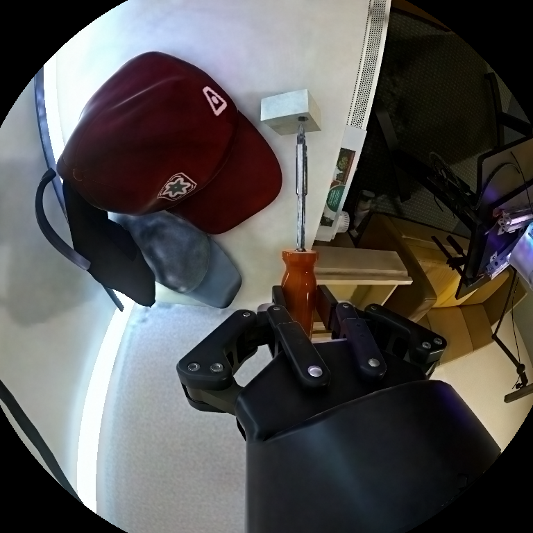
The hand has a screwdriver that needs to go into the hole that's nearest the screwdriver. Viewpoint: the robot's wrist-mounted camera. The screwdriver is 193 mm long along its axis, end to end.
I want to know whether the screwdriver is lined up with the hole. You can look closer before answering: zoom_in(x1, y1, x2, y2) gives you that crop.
zoom_in(250, 70, 350, 170)
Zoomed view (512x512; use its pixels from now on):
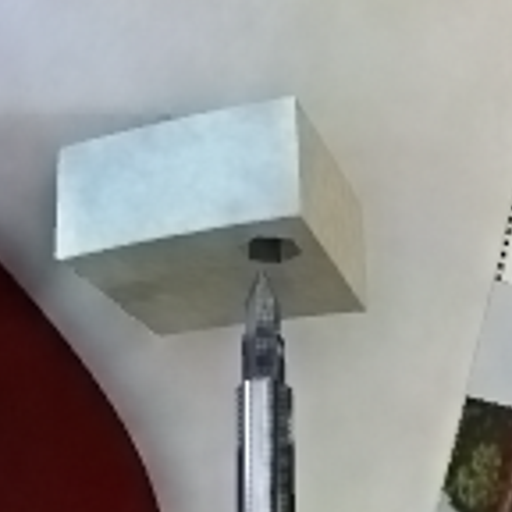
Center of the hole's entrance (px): (270, 249)
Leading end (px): (261, 273)
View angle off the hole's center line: 61°
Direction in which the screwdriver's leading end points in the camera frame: [0.01, -0.98, -0.21]
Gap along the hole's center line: 3.5 mm
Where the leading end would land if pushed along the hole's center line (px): (260, 255)
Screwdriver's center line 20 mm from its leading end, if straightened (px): (262, 380)
